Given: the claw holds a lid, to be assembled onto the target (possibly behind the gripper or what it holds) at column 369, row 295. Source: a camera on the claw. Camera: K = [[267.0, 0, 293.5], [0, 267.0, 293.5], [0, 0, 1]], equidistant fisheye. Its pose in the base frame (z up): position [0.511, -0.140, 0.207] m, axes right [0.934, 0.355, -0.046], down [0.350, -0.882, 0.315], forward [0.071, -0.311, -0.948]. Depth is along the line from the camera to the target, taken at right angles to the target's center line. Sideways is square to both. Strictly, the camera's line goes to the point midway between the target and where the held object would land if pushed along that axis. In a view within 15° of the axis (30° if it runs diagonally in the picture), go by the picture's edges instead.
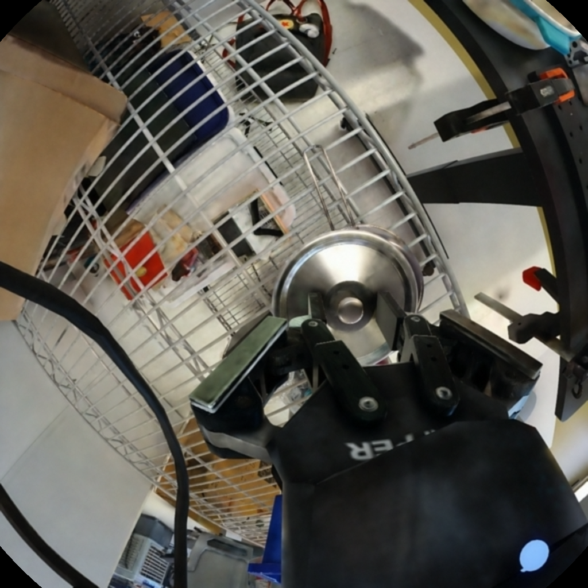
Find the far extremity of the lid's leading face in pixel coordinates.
[373, 353]

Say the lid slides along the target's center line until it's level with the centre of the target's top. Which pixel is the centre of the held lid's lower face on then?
[344, 298]

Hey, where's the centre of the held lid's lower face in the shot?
[347, 305]

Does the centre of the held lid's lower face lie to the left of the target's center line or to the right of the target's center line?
Left

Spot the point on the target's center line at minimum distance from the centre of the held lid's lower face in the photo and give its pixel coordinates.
[374, 302]

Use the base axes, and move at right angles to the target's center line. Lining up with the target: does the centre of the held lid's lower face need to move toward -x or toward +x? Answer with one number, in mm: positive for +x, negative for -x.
16.0

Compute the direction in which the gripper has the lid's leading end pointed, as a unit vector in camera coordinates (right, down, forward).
[0.01, -0.27, 0.96]

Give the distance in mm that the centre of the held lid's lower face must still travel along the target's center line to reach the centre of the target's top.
13.0 mm

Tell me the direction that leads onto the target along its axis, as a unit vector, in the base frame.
[0.00, 0.00, -1.00]

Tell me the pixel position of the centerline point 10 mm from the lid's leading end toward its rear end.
[350, 310]

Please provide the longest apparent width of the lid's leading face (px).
126

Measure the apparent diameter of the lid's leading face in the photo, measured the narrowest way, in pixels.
118

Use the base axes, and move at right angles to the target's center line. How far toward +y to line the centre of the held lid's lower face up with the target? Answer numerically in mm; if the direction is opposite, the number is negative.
8.8

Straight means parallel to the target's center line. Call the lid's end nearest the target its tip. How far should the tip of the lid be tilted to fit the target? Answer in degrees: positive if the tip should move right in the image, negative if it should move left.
+3°

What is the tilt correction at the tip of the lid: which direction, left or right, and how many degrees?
Right, 3°

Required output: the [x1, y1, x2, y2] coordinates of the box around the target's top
[311, 236, 423, 347]

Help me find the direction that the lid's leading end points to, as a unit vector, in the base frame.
[-0.01, -0.06, -1.00]
